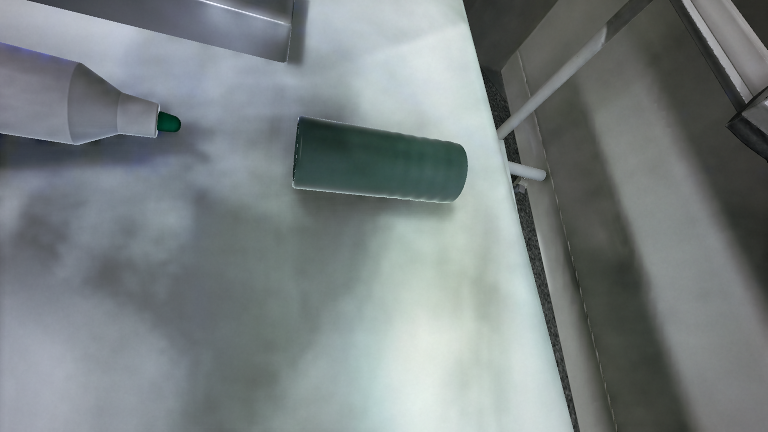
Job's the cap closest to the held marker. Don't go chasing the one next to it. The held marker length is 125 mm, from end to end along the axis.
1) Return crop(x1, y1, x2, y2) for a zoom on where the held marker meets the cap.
crop(60, 10, 410, 360)
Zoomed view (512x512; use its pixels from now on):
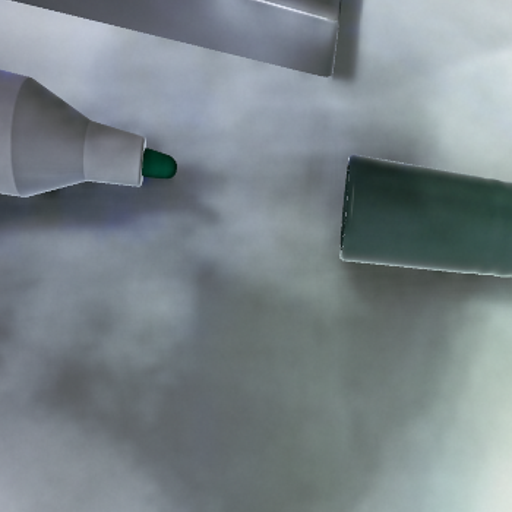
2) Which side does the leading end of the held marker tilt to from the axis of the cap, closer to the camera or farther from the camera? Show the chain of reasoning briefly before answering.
If it were straight, the held marker would be seen about 105° from end-on
It's seen about 91° from end-on
Its tail end leans 105 - 91 = 14° closer to the camera, so its leading end points farther from the camera
Final answer: farther
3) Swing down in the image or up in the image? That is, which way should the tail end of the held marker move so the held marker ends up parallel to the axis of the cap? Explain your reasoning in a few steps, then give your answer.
Leading end at x=176, y=169
10 mm back along its center line: x=89, y=150
If it were straight, that would be at x=94, y=156
The difference has a component of 4.8 px up in the image
At about 7.49 px/mm, that's 4.8 / 7.49 = 0.6 mm
Its tail end leans asin(0.6 / 10) = 3° that way, so its leading end points down in the image
Final answer: down
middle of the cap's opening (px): x=344, y=208
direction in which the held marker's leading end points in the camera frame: [0.83, 0.09, 0.54]
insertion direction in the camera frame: [0.95, 0.08, 0.32]
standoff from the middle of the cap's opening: 24.0 mm
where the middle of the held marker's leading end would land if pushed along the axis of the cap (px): x=345, y=193
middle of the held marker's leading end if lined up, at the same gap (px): x=174, y=184
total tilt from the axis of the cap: 14°
